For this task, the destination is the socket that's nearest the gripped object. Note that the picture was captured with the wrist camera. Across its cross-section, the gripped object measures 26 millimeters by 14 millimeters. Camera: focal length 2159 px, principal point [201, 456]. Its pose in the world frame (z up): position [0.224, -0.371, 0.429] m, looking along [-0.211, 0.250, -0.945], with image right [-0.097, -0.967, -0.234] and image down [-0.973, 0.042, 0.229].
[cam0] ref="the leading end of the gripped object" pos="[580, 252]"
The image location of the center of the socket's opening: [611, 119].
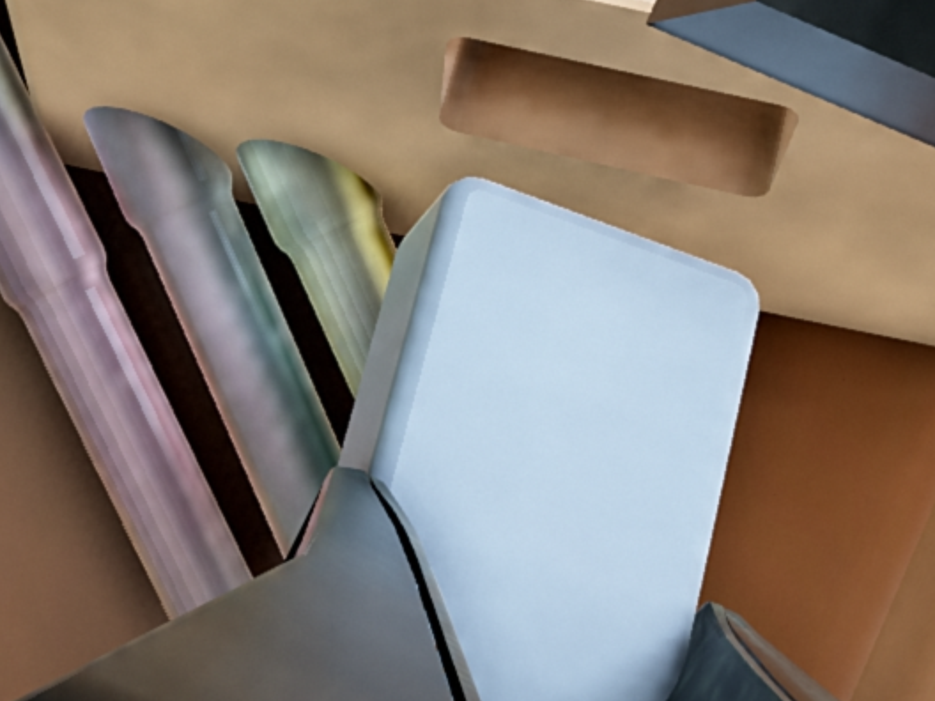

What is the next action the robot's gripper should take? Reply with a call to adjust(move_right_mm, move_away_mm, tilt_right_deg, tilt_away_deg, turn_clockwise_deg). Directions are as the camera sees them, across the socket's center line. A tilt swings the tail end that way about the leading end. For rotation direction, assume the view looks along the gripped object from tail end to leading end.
adjust(-0.2, -4.6, 0, 0, -16)
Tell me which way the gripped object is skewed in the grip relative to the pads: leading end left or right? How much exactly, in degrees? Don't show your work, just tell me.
2 deg left
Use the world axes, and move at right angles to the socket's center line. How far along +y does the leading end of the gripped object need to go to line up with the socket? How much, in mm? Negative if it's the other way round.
-0.7
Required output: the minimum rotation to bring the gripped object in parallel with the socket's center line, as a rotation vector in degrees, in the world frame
[0, 0, 0]
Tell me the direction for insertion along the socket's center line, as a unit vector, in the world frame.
[0.79, -0.22, -0.57]
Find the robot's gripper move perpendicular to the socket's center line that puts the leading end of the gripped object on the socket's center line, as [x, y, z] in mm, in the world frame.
[2.5, -0.7, 3.8]
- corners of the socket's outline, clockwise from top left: [447, 32], [803, 109], [765, 200], [438, 127]
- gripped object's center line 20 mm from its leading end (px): [523, 486]
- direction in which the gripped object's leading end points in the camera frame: [0.27, -0.91, 0.32]
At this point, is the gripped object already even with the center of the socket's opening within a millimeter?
no
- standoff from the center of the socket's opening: 9.4 mm
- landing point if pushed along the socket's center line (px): [606, 148]
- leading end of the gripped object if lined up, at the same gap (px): [584, 225]
